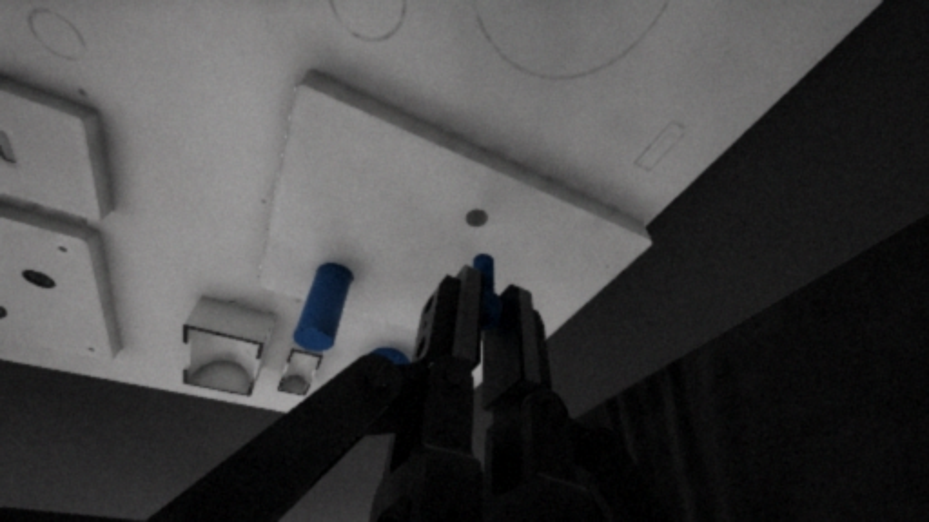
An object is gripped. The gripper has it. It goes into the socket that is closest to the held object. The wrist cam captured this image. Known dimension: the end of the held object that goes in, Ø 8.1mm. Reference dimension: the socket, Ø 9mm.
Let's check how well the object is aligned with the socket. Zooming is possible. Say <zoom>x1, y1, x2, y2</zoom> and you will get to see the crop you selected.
<zoom>370, 130, 560, 320</zoom>
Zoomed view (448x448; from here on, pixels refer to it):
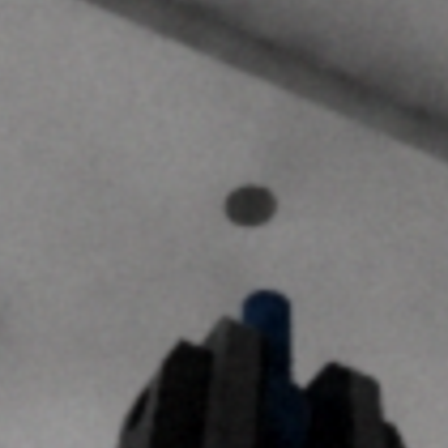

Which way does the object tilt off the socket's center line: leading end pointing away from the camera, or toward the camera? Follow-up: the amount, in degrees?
Unclear from this view: probably between 25° toward and 10° away. I'd look again from closer, or from another side.

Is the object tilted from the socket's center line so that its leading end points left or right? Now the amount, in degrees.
Can't tell exactly from this view: probably between 2° left and 28° right. A closer look or another angle would help.

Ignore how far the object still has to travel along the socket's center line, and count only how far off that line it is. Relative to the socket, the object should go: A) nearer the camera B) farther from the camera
A

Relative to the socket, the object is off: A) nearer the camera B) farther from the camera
B
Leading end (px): (266, 306)
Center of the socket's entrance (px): (250, 207)
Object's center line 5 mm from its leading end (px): (266, 327)
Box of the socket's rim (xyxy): [224, 186, 276, 227]
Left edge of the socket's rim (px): (224, 208)
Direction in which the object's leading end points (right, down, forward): [0.04, -0.70, 0.71]
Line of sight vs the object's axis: 44°
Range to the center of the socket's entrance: 16.0 cm
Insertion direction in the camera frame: [-0.01, -0.70, 0.72]
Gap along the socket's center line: 18.1 mm
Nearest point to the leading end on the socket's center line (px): (254, 278)
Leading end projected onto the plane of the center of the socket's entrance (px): (262, 234)
